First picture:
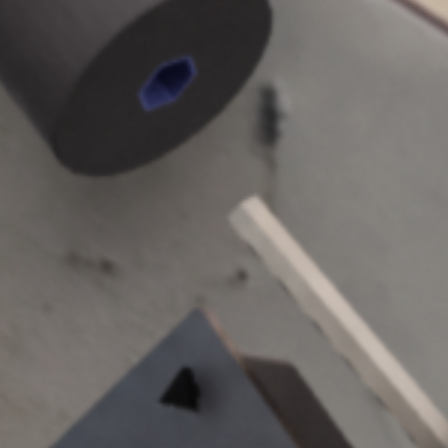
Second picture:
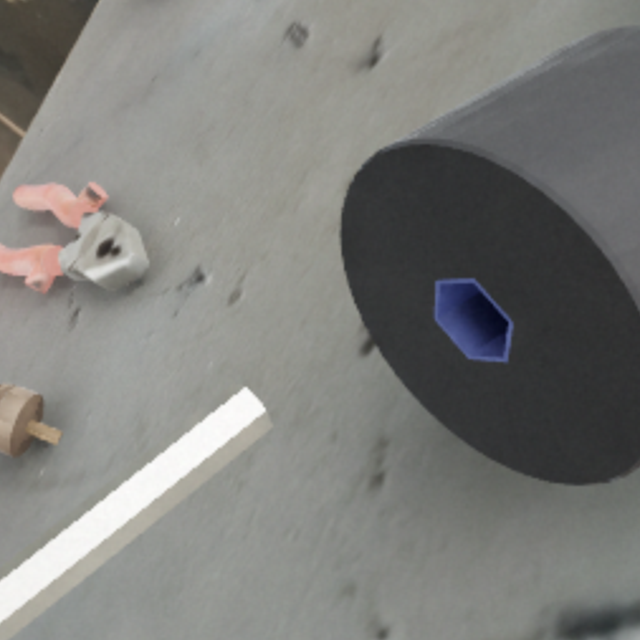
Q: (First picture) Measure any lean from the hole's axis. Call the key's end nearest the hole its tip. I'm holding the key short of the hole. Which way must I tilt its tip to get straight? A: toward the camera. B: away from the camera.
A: B
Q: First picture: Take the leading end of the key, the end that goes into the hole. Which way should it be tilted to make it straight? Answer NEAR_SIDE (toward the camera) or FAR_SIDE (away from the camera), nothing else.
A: FAR_SIDE
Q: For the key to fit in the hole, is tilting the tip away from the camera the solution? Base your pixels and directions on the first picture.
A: Yes
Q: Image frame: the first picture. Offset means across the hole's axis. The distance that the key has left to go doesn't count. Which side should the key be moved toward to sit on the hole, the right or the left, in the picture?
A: right
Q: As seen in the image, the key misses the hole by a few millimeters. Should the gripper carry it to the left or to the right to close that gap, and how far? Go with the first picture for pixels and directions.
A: To the right, 4.4 mm
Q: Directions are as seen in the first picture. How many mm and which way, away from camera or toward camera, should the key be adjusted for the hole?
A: 3.5 mm away from the camera.
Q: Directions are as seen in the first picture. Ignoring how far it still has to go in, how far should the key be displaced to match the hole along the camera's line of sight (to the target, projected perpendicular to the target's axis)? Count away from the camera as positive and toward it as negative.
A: +3.5 mm
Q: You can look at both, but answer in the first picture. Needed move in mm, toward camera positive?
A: -3.5 mm
